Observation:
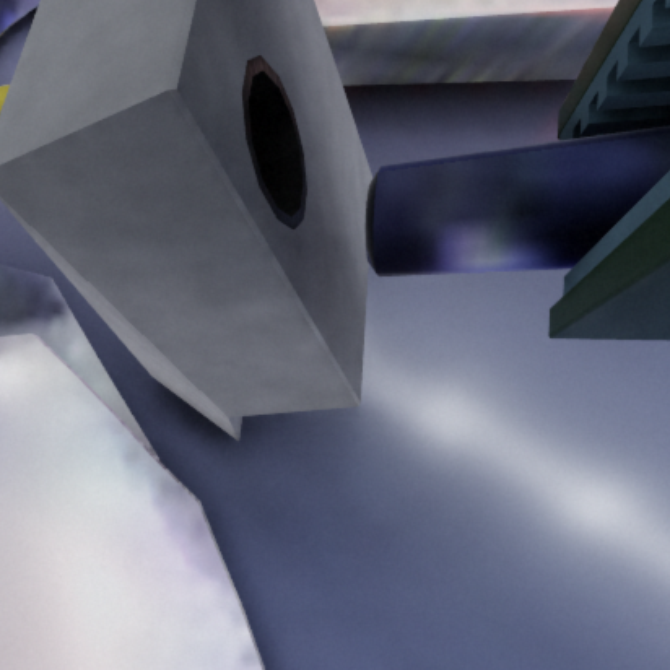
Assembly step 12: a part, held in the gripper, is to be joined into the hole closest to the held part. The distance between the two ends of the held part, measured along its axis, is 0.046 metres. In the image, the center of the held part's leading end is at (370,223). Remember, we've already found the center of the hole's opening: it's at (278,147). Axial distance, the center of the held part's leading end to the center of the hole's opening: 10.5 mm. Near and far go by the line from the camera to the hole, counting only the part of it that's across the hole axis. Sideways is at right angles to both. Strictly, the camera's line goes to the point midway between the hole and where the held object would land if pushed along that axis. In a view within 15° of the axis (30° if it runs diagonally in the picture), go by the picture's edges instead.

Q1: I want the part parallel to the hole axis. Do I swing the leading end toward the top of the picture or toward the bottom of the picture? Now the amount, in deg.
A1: down, 9°
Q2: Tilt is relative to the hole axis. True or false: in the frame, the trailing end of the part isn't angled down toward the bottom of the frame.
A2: False
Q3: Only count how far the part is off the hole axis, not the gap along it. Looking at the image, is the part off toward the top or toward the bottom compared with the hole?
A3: It's off toward the bottom of the image.
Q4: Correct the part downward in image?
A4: No
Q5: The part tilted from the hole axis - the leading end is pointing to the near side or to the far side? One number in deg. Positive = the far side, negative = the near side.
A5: -4
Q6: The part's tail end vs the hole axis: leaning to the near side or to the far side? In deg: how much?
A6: far side, 4°
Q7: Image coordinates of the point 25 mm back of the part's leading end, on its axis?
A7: (627,202)
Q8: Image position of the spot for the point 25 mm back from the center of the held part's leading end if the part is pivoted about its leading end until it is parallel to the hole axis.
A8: (634,158)
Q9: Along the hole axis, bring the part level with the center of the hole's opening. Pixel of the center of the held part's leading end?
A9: (287,244)
